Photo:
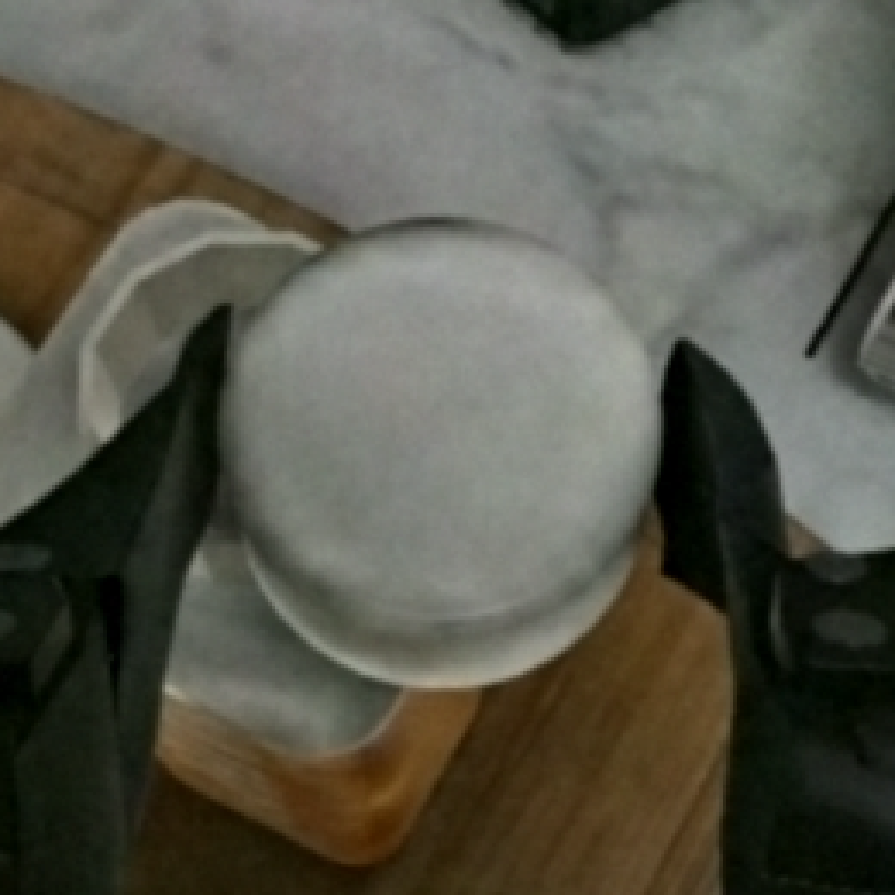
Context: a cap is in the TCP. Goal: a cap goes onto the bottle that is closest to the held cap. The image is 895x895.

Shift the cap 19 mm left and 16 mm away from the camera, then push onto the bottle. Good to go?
Yes. It's already straight, so go ahead.

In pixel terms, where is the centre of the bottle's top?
(247, 382)

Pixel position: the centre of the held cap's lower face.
(443, 490)

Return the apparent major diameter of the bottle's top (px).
343 px

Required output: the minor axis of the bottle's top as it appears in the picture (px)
312 px

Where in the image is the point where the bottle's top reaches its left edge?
(73, 401)

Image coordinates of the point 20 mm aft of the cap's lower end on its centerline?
(443, 421)

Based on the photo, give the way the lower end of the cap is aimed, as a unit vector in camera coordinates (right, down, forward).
[-0.03, 0.31, 0.95]

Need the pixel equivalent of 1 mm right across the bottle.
9.3

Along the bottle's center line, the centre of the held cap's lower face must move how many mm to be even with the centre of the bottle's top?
4 mm

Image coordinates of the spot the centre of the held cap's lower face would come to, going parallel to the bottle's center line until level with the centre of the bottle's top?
(442, 502)

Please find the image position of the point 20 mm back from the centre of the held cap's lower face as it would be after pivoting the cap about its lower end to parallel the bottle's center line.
(446, 422)
